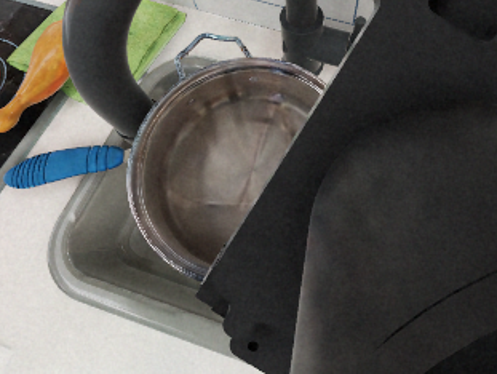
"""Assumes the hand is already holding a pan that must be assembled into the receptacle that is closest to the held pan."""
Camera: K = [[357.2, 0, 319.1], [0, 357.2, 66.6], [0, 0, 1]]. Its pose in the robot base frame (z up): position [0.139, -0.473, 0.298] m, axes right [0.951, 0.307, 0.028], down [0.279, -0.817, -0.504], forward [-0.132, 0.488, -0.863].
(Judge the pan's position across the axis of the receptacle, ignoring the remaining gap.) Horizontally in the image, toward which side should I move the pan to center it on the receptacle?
The left.
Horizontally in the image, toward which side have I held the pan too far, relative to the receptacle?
The right.
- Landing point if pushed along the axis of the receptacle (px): (267, 198)
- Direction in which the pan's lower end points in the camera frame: [-0.11, 0.52, 0.85]
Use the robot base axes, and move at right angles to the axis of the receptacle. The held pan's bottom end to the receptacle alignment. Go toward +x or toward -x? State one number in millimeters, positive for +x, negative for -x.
-9.8
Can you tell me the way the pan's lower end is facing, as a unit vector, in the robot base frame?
[-0.07, -0.04, -1.00]
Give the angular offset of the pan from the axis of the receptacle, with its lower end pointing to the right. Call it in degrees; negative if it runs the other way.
-4
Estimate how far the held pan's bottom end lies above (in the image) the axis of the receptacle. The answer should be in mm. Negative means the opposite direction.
-6.3
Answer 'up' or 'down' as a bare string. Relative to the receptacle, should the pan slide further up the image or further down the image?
up
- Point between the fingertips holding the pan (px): (334, 193)
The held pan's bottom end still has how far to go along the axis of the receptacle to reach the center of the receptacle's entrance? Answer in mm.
Hard to tell from nearly end-on: probably 66 to 94 mm. A side view would help.
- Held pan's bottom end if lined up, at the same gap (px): (238, 159)
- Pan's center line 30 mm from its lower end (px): (249, 153)
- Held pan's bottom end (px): (253, 171)
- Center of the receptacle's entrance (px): (256, 189)
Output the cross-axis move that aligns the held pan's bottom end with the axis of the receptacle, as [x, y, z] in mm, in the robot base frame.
[-9.8, 3.5, 0.0]
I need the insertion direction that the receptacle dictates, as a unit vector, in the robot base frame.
[0.00, 0.00, -1.00]
